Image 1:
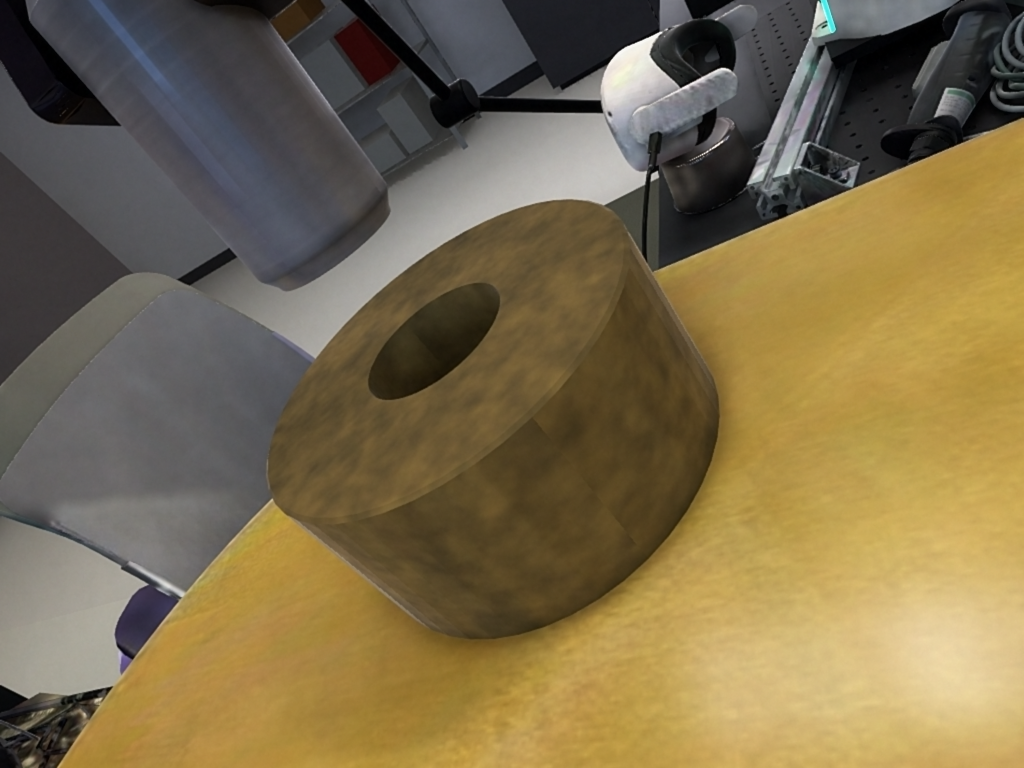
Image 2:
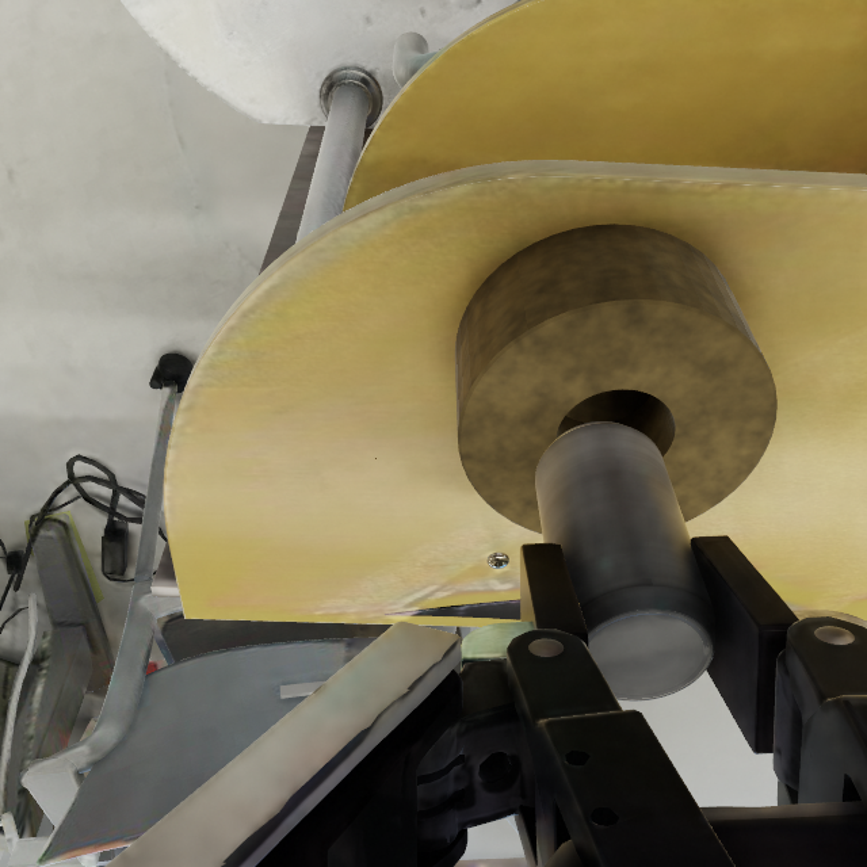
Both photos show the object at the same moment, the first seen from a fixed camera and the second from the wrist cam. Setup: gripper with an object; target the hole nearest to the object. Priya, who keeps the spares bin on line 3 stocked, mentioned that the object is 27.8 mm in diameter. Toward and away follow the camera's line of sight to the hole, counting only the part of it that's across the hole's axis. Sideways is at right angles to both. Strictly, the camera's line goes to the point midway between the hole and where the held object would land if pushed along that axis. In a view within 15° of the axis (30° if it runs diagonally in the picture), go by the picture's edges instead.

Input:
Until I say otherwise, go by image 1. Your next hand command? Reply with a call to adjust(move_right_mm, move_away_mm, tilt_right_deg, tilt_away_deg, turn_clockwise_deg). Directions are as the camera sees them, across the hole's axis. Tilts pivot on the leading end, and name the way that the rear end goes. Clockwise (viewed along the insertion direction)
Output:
adjust(2.4, -11.8, -3, -4, 0)
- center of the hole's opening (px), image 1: [432, 338]
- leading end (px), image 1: [336, 248]
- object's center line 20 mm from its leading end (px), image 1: [258, 150]
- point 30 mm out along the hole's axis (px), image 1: [317, 204]
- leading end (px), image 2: [596, 465]
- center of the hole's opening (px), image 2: [615, 436]
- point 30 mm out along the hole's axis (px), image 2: [637, 525]
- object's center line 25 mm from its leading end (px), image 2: [615, 542]
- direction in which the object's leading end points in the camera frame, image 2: [0.00, -0.58, 0.81]
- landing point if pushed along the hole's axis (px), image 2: [584, 408]
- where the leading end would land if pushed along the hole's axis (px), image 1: [405, 327]
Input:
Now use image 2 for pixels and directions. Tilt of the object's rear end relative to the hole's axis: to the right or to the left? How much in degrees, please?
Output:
1° right
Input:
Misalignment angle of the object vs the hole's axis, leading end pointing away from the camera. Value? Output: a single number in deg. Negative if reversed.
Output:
+5
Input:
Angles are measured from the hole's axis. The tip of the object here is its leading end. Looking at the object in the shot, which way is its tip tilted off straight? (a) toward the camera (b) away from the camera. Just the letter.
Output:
b
